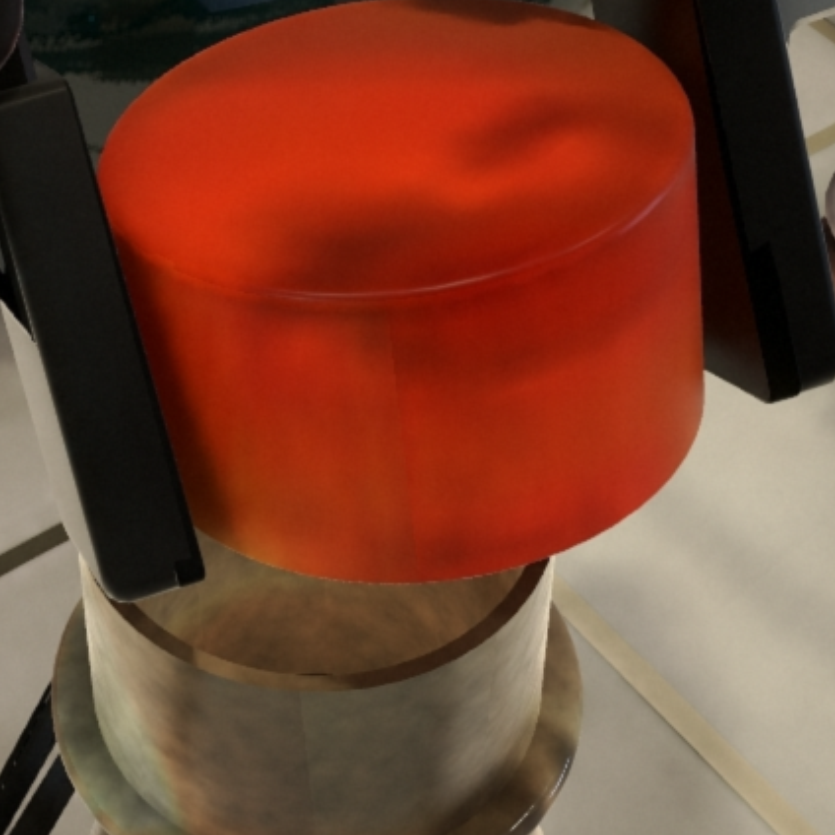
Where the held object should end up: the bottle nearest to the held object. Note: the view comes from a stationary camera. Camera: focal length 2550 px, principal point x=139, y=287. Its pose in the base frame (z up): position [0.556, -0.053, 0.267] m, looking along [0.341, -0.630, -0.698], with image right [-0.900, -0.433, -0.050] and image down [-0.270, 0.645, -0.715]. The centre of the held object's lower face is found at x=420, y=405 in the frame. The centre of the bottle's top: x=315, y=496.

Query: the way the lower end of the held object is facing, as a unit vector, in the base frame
[-0.18, 0.13, -0.98]
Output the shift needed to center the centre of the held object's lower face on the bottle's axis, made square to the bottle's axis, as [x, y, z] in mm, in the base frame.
[6.4, 5.7, 0.0]
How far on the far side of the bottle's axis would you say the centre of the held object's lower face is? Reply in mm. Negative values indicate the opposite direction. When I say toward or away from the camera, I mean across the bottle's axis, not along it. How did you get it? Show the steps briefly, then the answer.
Lower end at x=420, y=405, bottle at x=315, y=496
Gap along the axis ≈ 7.5 mm
Pushed straight on, it lands at x=417, y=470
Its miss has a component of 28.6 px away from the camera
Scale that way ≈ 9.59 px/mm
Offset = 28.6 / 9.59 = 3.0 mm
So: 3.0
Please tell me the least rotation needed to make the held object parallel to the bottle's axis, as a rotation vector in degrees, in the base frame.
[-7, -10, 0]
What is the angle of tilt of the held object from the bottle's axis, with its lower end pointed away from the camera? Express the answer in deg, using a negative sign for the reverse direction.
-11
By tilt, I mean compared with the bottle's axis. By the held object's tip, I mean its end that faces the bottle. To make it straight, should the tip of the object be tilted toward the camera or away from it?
The tip should be tilted 11° away from the camera.
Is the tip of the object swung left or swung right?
It's swung right.
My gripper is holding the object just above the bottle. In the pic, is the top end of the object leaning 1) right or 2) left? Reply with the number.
2
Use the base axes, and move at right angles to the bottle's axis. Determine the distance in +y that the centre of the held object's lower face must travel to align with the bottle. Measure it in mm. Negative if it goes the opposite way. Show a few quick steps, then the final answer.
Move right ≈ -8.0 mm, along [-0.93, -0.36, 0.00]
Move away from the camera ≈ -3.0 mm, along [0.36, -0.93, 0.00]
y: -8.0 × -0.36 + -3.0 × -0.93 = 5.7 mm
So: 5.7
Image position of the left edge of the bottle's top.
x=73, y=490
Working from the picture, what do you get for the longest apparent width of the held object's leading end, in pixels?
561
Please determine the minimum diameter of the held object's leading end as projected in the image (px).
331
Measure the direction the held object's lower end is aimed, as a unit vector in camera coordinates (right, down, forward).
[0.15, 0.83, 0.54]
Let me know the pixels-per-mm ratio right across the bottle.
12.8
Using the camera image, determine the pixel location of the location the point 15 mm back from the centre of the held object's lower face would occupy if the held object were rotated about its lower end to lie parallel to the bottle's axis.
x=425, y=264
